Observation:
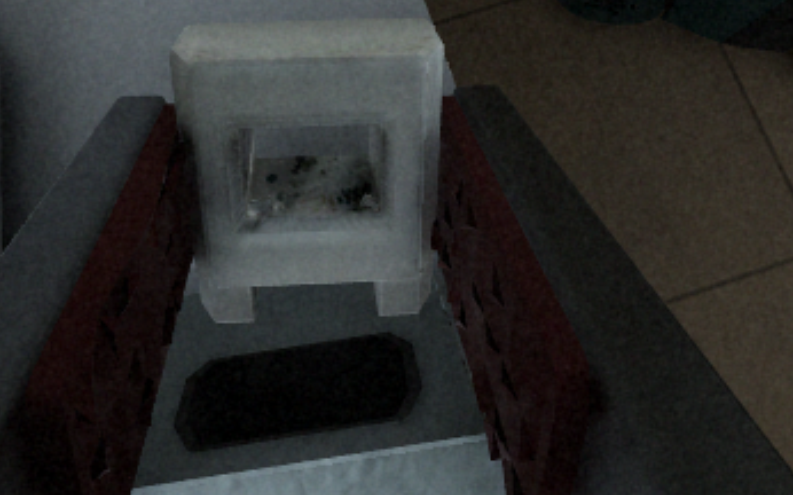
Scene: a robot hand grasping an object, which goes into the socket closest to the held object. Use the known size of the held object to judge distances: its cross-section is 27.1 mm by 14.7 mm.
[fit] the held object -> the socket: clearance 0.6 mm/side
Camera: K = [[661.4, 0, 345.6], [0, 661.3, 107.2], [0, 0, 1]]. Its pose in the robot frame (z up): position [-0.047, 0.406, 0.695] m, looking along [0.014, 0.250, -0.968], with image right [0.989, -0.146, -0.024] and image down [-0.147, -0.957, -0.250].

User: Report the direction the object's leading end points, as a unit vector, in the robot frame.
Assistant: [-0.11, -0.79, -0.61]

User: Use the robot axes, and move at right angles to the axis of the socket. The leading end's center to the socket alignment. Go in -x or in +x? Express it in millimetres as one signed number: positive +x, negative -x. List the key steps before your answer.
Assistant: Move right ≈ -4.2 mm, along [0.99, 0.05, -0.09]
Move away from the camera ≈ 2.1 mm, along [-0.11, 0.49, -0.86]
x: -4.2 × 0.99 + 2.1 × -0.11 = -4.4 mm
Final answer: -4.4

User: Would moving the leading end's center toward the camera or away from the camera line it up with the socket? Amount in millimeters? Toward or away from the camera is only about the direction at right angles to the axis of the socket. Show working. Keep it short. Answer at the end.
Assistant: Leading end at [317, 296], socket at [298, 386]
Gap along the axis ≈ 13.4 mm
Pushed straight in, it lands at [332, 389]
Its miss has a component of 10.7 px toward the camera
Scale that way ≈ 5.1 px/mm
Offset = 10.7 / 5.1 = 2.1 mm
Final answer: away, 2.1 mm

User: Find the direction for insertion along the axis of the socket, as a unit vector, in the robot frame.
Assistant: [0.00, -0.87, -0.49]

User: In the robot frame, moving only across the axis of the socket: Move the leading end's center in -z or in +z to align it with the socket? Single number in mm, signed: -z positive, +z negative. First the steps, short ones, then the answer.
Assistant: Move right ≈ -4.2 mm, along [0.99, 0.05, -0.09]
Move away from the camera ≈ 2.1 mm, along [-0.11, 0.49, -0.86]
z: -4.2 × -0.09 + 2.1 × -0.86 = -1.4 mm
Final answer: 1.4

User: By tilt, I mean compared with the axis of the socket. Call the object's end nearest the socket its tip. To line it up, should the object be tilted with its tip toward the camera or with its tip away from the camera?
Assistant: Tilt it 9° with its tip toward the camera.

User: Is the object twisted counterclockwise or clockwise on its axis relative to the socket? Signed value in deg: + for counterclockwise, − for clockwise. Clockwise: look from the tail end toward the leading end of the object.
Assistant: -1

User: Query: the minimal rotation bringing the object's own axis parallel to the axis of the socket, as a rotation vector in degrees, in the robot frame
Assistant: [-8, -3, 6]

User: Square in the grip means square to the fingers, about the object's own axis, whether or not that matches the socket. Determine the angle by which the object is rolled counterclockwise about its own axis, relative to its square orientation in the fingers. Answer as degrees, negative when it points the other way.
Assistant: 0

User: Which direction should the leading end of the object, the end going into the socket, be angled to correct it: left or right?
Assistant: right

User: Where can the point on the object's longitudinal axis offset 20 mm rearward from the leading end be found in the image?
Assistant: [310, 149]

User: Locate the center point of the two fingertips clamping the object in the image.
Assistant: [312, 163]

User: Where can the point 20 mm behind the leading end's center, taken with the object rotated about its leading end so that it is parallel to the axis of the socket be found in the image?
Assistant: [290, 141]

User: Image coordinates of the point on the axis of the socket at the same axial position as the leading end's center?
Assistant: [282, 295]
